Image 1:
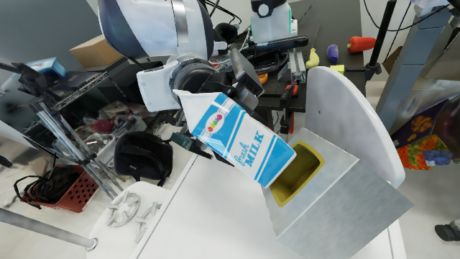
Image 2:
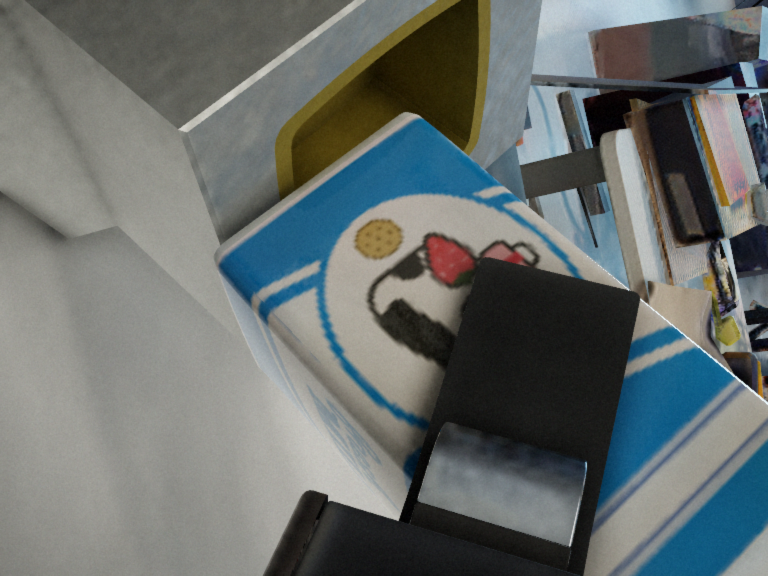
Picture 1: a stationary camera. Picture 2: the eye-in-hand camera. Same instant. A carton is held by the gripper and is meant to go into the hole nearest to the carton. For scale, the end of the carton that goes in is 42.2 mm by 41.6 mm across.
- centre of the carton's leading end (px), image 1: (276, 163)
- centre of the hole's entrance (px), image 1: (290, 169)
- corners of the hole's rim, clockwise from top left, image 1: (298, 141), (324, 161), (280, 206), (267, 175)
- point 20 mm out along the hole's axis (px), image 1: (271, 155)
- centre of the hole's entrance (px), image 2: (392, 142)
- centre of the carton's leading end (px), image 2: (325, 240)
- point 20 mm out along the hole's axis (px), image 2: (482, 208)
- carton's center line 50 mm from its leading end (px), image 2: (544, 453)
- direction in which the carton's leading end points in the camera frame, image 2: [-0.66, -0.64, 0.40]
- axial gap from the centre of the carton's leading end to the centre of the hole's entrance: 0.24 cm
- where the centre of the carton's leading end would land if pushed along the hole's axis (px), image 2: (315, 232)
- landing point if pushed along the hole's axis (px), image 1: (278, 165)
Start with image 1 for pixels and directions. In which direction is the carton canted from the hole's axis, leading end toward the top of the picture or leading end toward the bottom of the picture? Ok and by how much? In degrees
down, 1°
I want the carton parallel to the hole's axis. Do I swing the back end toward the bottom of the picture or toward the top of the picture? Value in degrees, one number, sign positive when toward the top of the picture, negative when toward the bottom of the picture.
-1
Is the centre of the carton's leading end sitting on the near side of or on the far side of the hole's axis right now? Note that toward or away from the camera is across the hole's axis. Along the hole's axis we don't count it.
far side
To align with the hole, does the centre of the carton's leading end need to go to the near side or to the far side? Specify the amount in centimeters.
near side, 1.99 cm
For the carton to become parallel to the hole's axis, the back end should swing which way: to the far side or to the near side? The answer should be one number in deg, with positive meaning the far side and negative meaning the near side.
-4
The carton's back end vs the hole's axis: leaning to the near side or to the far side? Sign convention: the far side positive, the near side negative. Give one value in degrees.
4
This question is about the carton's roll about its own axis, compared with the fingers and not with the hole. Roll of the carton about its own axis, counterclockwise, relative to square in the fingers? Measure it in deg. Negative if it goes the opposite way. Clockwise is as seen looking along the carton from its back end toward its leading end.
-1
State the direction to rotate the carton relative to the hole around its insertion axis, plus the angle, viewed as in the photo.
clockwise, 2°
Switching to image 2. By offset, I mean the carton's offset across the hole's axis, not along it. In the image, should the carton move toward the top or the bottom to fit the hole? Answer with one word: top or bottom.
top
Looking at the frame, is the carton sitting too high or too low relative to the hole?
Too low
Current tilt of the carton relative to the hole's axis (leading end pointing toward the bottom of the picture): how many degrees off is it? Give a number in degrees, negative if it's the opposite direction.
-4
